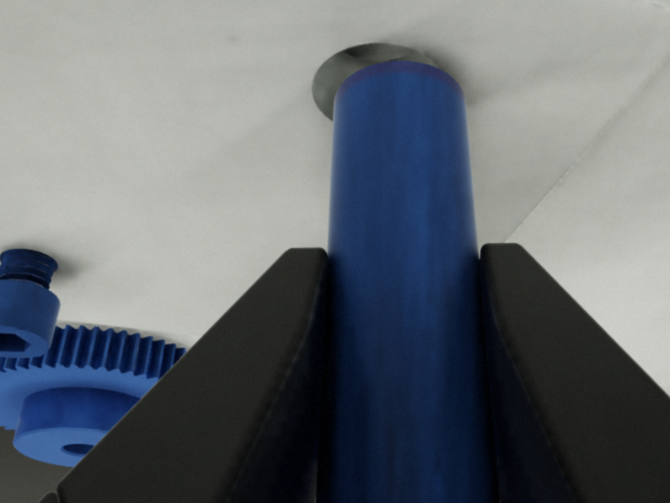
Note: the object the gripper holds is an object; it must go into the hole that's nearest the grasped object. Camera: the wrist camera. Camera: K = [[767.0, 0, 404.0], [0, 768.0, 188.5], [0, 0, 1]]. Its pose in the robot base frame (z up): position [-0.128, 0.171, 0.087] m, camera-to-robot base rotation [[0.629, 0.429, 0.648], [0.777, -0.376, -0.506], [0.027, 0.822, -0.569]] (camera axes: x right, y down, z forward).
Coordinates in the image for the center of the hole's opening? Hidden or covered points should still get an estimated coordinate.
[379, 92]
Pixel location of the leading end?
[399, 103]
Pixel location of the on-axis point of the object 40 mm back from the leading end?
[407, 429]
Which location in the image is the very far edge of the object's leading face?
[399, 144]
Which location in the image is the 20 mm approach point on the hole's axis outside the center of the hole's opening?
[380, 225]
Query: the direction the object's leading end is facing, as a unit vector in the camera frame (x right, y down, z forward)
[-0.02, -0.82, 0.57]
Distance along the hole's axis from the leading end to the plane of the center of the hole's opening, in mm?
3.5 mm
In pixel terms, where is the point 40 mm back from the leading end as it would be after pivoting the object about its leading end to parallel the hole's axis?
[409, 429]
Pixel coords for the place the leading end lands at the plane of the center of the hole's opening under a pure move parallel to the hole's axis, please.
[399, 82]
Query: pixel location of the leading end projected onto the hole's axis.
[379, 113]
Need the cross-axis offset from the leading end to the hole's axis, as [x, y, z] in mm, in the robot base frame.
[-0.3, -3.1, 0.0]
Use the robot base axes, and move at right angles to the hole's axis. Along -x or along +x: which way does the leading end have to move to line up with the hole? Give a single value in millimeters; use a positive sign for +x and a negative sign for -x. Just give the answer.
-0.3
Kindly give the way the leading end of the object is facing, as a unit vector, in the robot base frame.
[0.00, 0.00, -1.00]
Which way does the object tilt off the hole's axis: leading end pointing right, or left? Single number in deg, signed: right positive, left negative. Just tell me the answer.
0
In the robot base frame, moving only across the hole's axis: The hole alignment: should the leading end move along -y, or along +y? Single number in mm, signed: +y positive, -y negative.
-3.1
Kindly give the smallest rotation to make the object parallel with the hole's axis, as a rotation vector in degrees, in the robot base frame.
[0, 0, 0]
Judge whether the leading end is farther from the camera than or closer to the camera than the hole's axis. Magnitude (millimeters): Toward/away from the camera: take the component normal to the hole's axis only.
Closer, 1.7 mm
